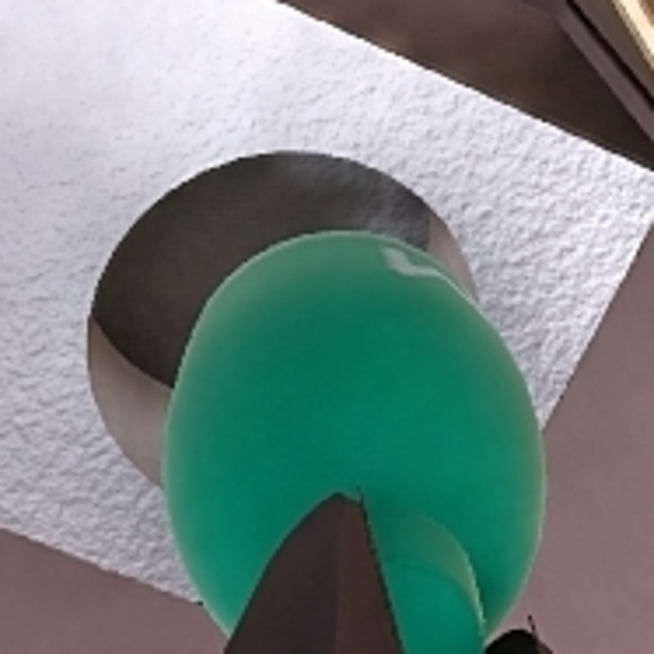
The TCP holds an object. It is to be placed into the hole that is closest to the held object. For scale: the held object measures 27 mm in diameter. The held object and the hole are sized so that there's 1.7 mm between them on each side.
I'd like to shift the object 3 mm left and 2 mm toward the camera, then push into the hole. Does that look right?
Not yet. Swing the object's tail end 5° right and 3° toward the camera, pivoting on its leading end. Then make that move, and push it straight in.
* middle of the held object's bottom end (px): (337, 364)
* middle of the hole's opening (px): (285, 340)
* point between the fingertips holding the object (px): (401, 567)
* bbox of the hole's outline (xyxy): [86, 151, 480, 523]
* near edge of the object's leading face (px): (293, 230)
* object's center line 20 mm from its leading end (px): (357, 491)
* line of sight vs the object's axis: 26°
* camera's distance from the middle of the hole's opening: 22.2 cm
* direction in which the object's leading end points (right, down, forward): [-0.09, -0.32, 0.94]
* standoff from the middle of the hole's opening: 2 mm
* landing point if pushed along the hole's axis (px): (334, 352)
